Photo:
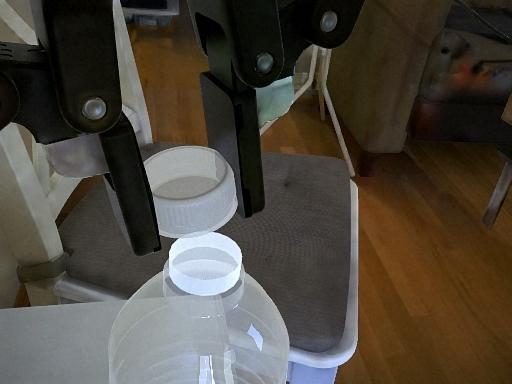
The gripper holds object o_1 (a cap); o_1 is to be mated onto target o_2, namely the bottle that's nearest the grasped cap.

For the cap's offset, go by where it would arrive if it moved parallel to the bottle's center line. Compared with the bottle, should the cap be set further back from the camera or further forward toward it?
Further forward
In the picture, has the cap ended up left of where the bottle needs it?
Yes
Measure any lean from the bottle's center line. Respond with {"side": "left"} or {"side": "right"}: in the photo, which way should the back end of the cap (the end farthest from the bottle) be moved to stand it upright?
{"side": "right"}
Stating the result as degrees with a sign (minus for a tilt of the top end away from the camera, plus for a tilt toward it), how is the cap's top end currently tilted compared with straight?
+5°
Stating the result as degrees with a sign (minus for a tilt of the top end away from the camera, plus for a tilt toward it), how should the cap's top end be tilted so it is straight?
-5°
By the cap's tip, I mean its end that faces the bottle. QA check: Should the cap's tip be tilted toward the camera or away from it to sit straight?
The tip should be tilted 5° toward the camera.
